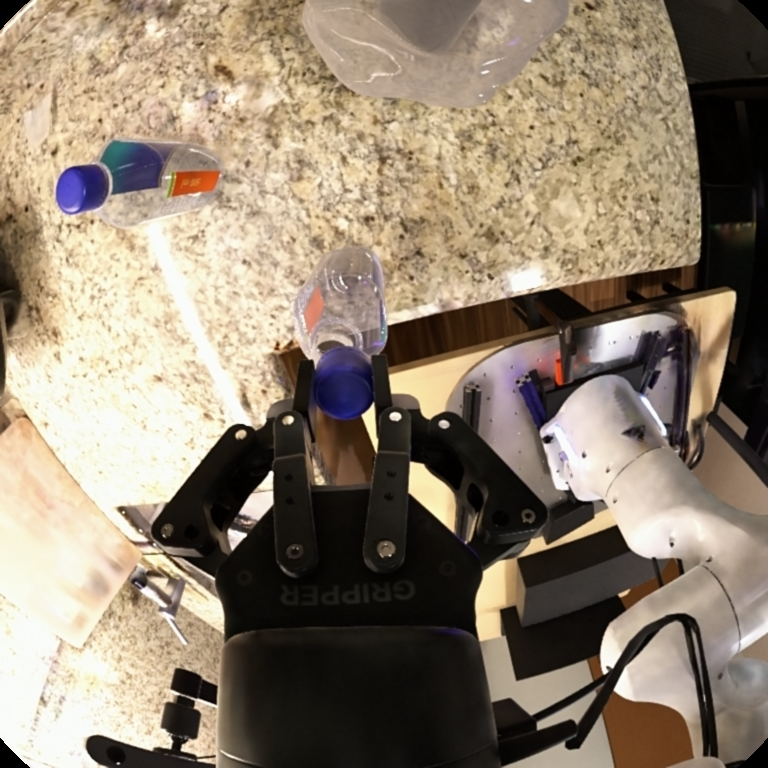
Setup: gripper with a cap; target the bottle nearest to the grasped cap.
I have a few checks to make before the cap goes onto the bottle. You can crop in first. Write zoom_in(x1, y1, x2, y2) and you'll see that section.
zoom_in(280, 300, 410, 430)
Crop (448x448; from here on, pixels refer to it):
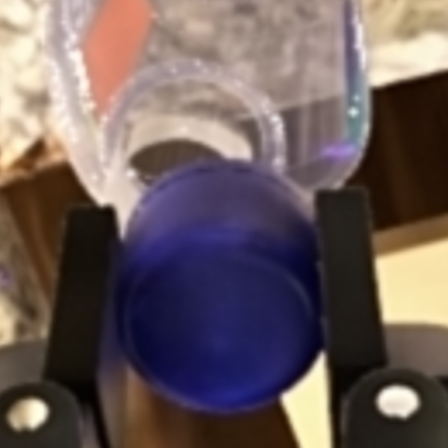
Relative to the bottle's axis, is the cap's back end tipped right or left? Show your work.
Leading end at [224, 249]
20 mm back along its center line: [222, 317]
If it were straight, that would be at [214, 323]
The difference has a component of 6.3 px right
At about 7.29 px/mm, that's 6.3 / 7.29 = 0.9 mm
Its back end leans asin(0.9 / 20) = 3° that way, so its leading end points left
=> Right
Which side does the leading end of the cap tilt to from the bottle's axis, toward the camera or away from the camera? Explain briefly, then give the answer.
Leading end at [224, 249]
20 mm back along its center line: [222, 317]
If it were straight, that would be at [214, 323]
The difference has a component of 6.6 px toward the camera
At about 6.08 px/mm, that's 6.6 / 6.08 = 1.1 mm
Its back end leans asin(1.1 / 20) = 3° that way, so its leading end points away from the camera
=> Away
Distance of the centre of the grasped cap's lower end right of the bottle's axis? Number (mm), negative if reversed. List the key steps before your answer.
Leading end at [224, 249], bottle at [180, 198]
Gap along the axis ≈ 15.6 mm
Pushed straight on, it lands at [231, 201]
Its miss has a component of 50.7 px right
Scale that way ≈ 6.17 px/mm
Offset = 50.7 / 6.17 = 8.2 mm
=> 8.2
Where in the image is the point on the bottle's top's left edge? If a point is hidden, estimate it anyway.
[103, 185]
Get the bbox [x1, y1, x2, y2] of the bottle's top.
[103, 128, 257, 265]
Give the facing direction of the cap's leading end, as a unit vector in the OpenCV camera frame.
[-0.08, -0.49, 0.87]
